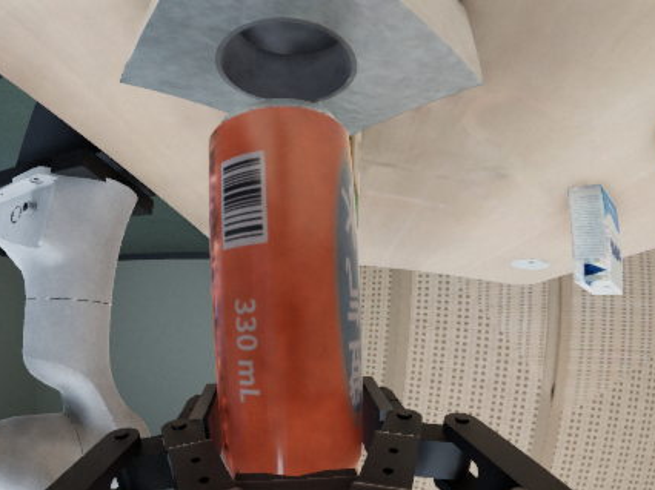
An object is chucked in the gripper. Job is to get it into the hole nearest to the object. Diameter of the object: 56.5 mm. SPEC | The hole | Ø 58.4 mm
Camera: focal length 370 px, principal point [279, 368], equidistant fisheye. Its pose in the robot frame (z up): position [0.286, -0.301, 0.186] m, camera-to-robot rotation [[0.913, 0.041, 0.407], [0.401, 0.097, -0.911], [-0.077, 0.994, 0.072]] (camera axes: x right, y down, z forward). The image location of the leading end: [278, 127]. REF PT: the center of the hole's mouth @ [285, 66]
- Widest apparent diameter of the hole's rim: 131 px
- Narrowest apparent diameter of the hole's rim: 80 px
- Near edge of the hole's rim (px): [290, 22]
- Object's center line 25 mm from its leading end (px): [280, 180]
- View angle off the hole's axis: 47°
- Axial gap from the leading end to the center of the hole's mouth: 36.2 mm
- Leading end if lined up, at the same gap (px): [279, 127]
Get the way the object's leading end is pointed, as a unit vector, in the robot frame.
[-0.14, 0.02, -0.99]
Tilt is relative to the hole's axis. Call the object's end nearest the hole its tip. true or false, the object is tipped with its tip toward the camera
true
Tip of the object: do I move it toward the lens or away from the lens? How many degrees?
Away from the lens, 4°
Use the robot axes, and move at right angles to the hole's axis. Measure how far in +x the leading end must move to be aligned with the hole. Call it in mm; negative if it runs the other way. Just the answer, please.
0.3
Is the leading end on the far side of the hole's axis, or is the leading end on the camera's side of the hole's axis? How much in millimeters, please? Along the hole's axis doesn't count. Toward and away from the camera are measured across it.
0.7 mm to the far side
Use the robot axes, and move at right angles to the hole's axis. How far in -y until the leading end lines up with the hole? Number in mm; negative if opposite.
-0.8
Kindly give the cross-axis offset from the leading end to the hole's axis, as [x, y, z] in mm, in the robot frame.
[0.3, 0.8, 0.0]
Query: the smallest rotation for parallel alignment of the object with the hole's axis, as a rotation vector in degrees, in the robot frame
[-1, -8, 0]
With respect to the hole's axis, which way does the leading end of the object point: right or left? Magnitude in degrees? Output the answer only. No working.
7° left
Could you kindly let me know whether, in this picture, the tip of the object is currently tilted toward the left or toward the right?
The tip is tilted toward the left.
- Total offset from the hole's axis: 0.9 mm
